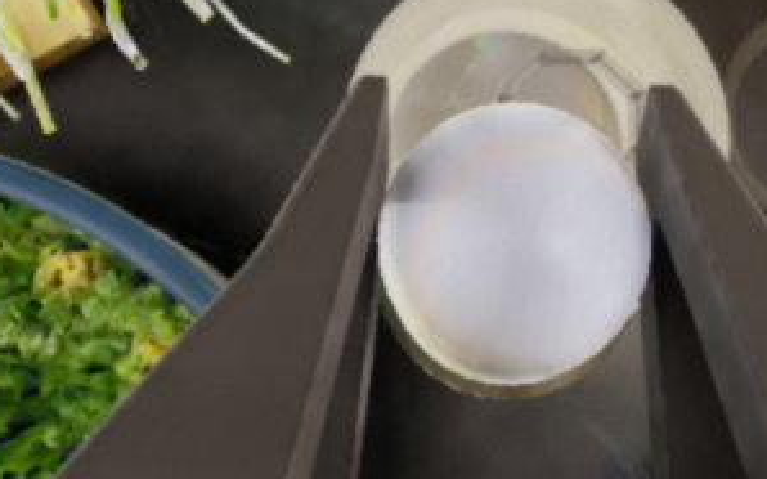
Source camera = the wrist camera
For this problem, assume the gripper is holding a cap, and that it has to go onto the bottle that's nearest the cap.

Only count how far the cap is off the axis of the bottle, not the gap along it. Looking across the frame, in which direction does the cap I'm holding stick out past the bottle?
To the left.

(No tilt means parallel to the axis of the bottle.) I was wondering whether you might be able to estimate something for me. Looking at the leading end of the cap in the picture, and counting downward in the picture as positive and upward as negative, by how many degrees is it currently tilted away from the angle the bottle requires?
+12°

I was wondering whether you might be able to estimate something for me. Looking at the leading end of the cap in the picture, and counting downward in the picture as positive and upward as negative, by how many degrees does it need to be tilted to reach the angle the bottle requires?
-12°

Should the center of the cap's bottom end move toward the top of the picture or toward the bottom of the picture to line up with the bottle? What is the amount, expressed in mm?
Up, 17.8 mm

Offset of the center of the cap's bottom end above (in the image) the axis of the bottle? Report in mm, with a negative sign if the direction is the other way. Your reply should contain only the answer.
-17.8

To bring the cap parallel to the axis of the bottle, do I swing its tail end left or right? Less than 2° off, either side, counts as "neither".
neither

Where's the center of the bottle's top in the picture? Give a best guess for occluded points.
(576, 122)

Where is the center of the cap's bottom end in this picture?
(508, 255)

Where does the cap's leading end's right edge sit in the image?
(641, 255)

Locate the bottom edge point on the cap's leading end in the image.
(509, 399)

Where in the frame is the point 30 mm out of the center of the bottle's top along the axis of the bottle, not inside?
(599, 113)

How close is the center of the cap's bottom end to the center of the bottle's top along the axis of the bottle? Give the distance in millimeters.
Unclear when looking along the axis: probably 27 to 46 mm. A side view would help.

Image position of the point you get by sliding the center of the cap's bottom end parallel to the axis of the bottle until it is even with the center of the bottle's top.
(497, 235)

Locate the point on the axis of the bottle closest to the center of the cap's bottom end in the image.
(610, 109)

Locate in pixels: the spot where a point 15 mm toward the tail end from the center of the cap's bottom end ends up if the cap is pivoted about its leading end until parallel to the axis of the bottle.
(515, 266)
